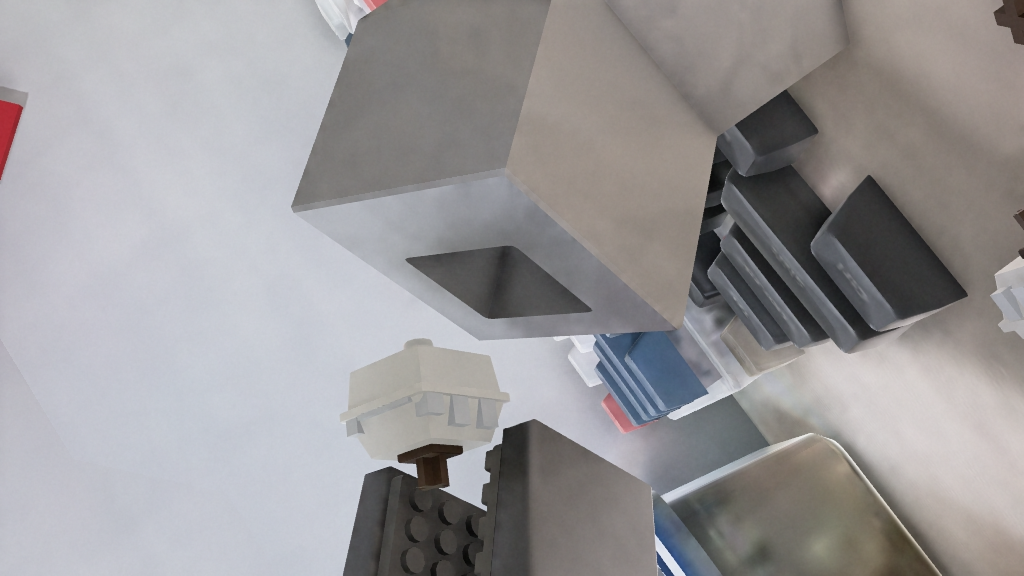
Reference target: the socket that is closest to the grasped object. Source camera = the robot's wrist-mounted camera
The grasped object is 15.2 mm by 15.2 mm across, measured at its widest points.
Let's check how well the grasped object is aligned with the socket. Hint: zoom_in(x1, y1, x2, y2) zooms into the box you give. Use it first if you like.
zoom_in(180, 16, 740, 576)
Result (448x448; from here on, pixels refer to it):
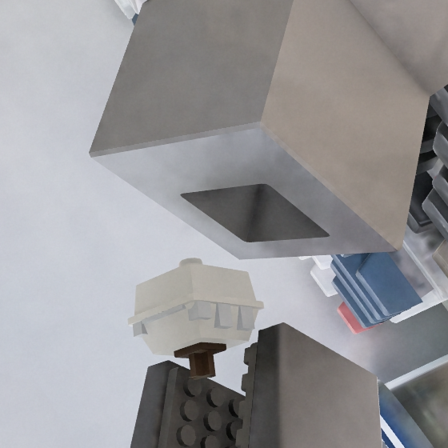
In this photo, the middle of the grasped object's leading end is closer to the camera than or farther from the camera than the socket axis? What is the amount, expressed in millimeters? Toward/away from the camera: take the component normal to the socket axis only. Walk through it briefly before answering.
Leading end at (190, 260), socket at (255, 215)
Gap along the axis ≈ 6.6 mm
Pushed straight in, it lands at (201, 223)
Its miss has a component of 21.9 px farther from the camera
Scale that way ≈ 2.45 px/mm
Offset = 21.9 / 2.45 = 8.9 mm
Answer: 8.9 mm farther
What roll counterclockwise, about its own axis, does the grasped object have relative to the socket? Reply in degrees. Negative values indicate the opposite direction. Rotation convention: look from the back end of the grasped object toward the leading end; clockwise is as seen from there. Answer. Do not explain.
6
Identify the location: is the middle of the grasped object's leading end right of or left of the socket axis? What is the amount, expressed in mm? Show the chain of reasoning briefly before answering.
Leading end at (190, 260), socket at (255, 215)
Gap along the axis ≈ 6.6 mm
Pushed straight in, it lands at (201, 223)
Its miss has a component of 50.1 px left
Scale that way ≈ 6.48 px/mm
Offset = 50.1 / 6.48 = 7.7 mm
Answer: 7.7 mm left
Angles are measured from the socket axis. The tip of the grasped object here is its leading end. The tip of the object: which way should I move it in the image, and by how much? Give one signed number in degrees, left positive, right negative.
-22°
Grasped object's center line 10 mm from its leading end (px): (197, 323)
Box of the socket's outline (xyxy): [177, 182, 332, 242]
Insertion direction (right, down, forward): [0.23, -0.89, 0.39]
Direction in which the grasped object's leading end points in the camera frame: [-0.14, -0.93, 0.33]
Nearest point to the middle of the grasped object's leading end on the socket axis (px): (244, 255)
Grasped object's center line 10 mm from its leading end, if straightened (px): (172, 320)
